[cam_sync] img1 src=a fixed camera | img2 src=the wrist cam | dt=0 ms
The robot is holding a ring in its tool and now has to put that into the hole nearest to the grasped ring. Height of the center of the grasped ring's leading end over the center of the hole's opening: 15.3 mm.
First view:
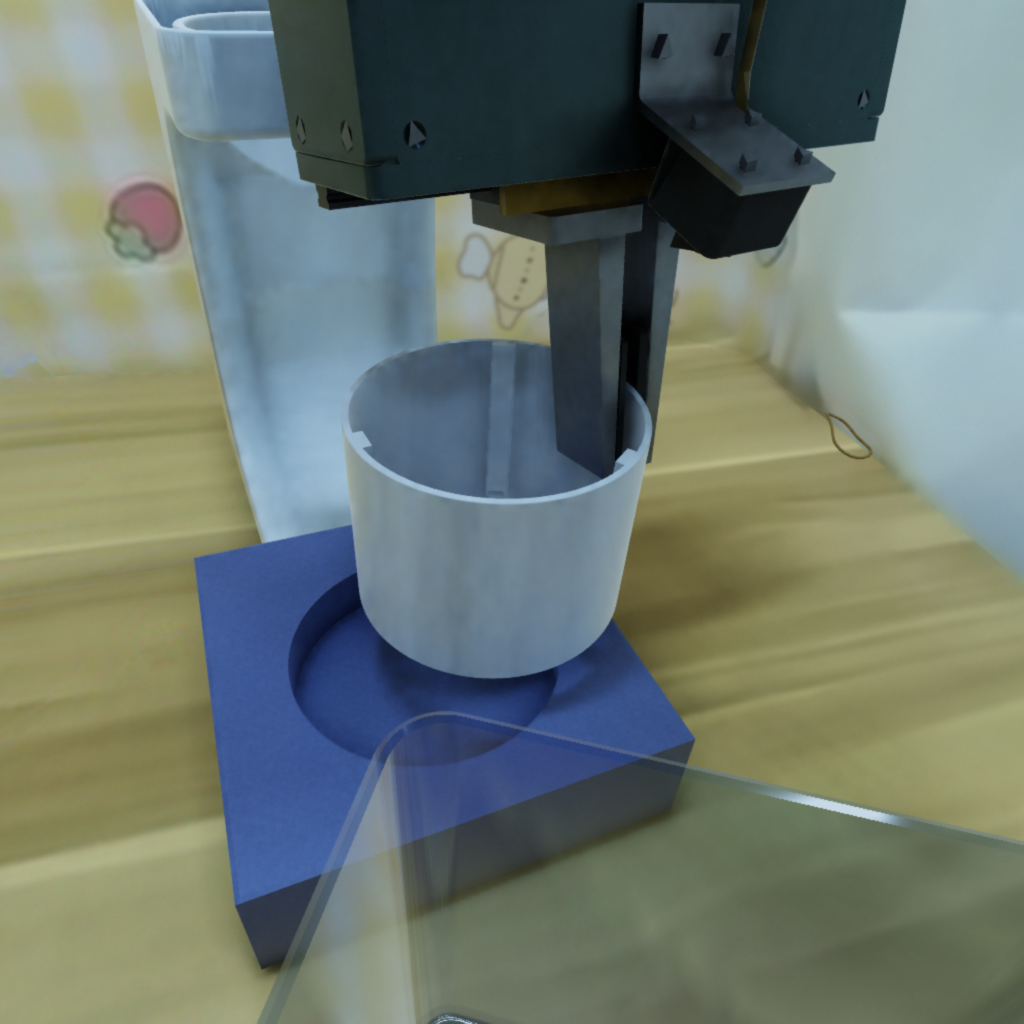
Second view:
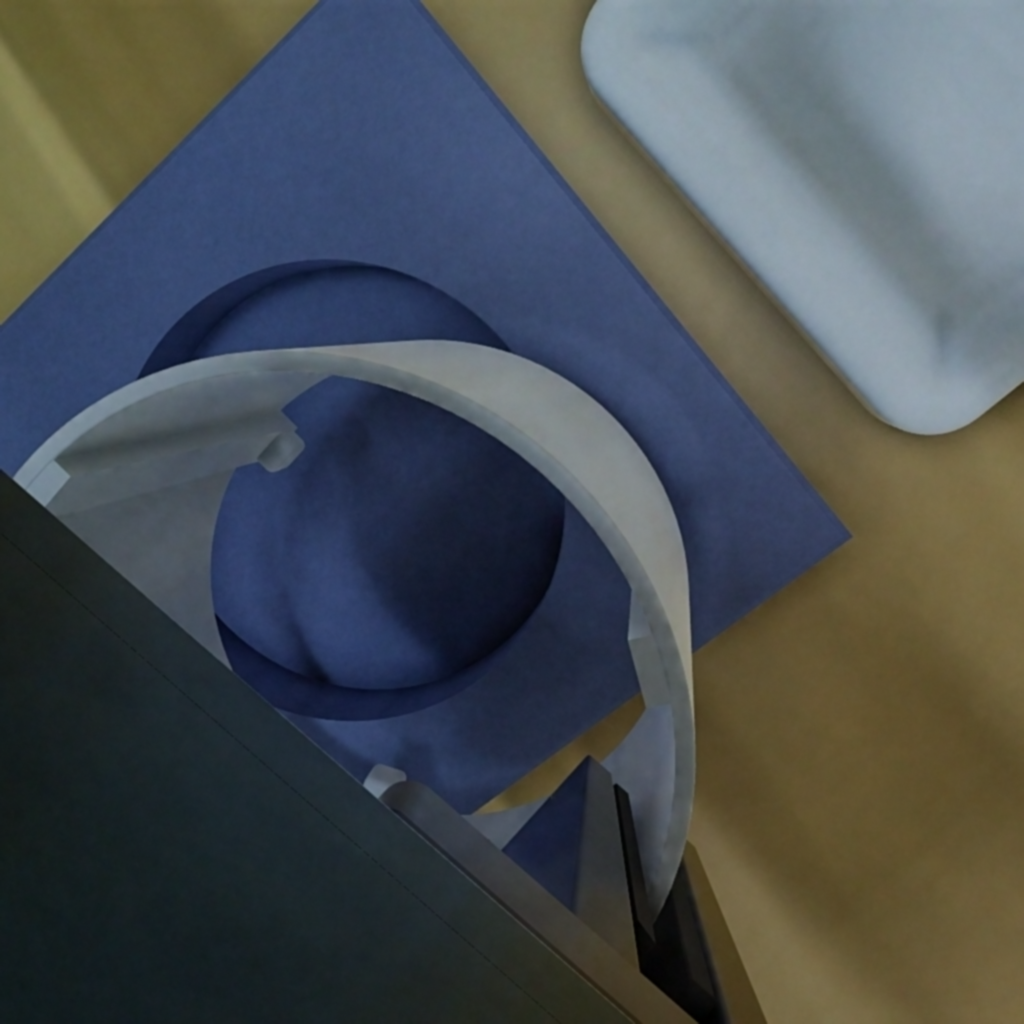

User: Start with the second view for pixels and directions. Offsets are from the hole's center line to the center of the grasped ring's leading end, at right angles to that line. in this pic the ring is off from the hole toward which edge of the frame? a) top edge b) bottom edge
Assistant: b
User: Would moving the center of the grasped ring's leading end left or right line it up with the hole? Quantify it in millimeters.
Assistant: left, 22.4 mm
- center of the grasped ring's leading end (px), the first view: (489,574)
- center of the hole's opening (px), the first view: (426,646)
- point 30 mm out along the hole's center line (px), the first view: (424,577)
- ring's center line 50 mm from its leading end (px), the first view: (496,445)
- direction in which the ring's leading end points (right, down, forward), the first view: [-0.06, 0.77, 0.63]
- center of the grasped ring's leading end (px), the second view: (434,593)
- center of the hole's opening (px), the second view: (332,499)
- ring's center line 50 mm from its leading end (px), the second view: (335,704)
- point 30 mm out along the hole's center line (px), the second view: (268,531)
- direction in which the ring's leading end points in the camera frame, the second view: [0.16, -0.18, 0.97]
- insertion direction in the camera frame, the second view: [0.15, -0.17, 0.97]
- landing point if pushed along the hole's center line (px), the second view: (454,572)
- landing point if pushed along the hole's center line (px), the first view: (488,607)
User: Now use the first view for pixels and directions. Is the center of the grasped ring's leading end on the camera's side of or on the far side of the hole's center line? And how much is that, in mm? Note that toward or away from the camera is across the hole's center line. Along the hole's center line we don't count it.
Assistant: far side, 16.5 mm
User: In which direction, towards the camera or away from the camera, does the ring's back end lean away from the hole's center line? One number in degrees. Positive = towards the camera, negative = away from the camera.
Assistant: 0
